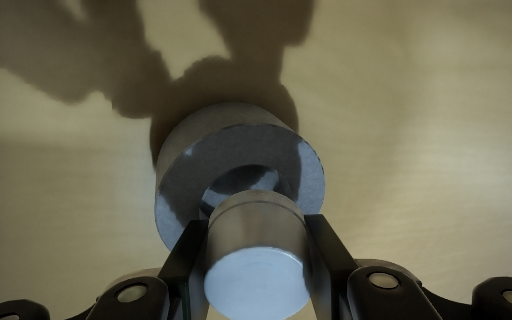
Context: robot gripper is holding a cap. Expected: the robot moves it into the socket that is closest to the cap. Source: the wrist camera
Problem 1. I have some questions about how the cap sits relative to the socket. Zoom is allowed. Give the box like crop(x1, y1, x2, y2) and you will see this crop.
crop(160, 100, 370, 310)
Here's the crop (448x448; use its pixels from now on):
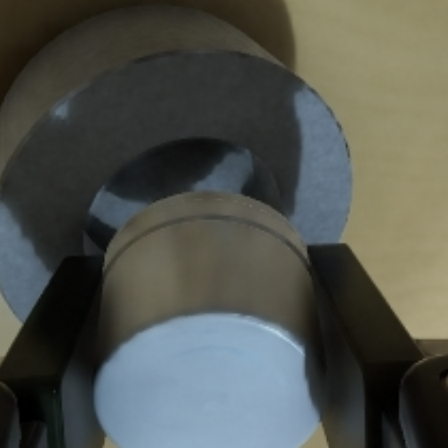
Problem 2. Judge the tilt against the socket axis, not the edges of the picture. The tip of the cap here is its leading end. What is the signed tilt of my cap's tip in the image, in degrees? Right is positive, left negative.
15°
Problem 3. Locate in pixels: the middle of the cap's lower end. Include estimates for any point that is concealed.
(206, 278)
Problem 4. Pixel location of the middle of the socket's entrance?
(186, 229)
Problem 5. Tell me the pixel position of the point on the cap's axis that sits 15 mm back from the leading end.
(209, 352)
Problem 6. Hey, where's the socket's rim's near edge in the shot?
(149, 148)
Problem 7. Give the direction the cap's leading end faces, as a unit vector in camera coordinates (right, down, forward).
[-0.02, -0.43, 0.90]
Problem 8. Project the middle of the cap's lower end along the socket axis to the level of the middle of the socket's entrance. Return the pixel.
(185, 231)
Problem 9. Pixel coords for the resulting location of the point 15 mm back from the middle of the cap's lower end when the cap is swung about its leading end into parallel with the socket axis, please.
(239, 348)
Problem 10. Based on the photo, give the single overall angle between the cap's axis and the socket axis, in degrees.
16
